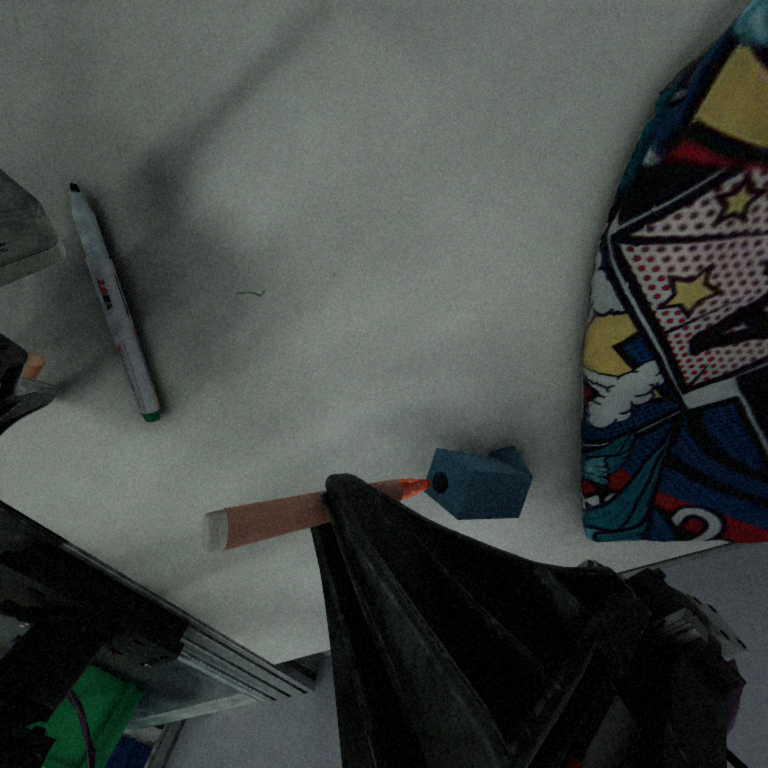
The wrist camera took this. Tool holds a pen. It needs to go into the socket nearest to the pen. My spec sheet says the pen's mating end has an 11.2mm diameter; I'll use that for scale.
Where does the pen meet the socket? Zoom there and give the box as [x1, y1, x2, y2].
[360, 410, 470, 520]
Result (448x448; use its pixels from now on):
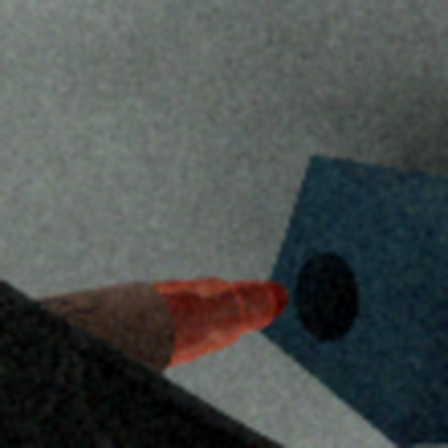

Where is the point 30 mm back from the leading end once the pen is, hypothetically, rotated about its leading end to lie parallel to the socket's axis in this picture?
(105, 283)

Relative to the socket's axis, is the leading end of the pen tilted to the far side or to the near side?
far side

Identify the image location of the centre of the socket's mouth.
(326, 296)

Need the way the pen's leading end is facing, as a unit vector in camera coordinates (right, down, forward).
[0.74, 0.10, 0.66]

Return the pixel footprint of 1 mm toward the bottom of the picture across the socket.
7.7

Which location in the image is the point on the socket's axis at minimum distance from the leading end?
(284, 293)

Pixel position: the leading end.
(285, 295)

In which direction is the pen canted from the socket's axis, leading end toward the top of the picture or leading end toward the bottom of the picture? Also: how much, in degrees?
up, 10°

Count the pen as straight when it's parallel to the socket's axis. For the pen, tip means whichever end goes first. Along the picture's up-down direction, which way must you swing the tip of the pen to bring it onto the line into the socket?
Downward

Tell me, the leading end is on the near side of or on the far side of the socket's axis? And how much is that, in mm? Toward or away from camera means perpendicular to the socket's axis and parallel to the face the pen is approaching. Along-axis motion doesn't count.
near side, 0.1 mm

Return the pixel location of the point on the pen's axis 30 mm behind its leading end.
(122, 332)

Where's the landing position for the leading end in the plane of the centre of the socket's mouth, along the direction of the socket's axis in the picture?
(326, 298)
